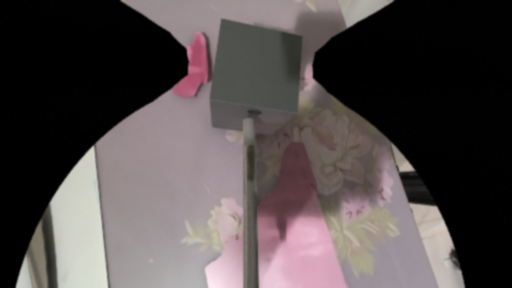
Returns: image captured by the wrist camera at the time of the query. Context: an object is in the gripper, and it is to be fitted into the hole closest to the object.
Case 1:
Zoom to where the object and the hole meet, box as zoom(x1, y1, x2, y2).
zoom(210, 80, 310, 180)
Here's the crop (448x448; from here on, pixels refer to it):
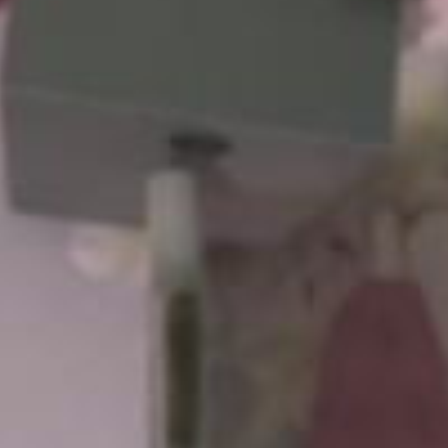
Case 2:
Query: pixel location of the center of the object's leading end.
(175, 181)
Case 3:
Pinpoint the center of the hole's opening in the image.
(200, 144)
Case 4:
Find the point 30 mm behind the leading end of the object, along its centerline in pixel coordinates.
(177, 369)
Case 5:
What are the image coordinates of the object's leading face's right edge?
(201, 181)
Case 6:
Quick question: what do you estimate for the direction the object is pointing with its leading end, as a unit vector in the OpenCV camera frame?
[-0.02, -0.93, 0.38]
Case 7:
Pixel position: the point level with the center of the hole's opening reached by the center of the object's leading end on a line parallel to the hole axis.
(178, 146)
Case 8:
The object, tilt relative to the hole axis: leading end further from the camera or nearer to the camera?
further
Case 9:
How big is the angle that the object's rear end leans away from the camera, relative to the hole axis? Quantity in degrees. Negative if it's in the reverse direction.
-12
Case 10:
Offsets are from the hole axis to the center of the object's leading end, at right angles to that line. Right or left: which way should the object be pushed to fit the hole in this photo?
It should be pushed to the right.
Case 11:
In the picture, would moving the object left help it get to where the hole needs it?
No
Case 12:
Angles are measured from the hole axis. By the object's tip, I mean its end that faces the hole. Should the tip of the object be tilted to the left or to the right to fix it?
The tip should be tilted to the right.
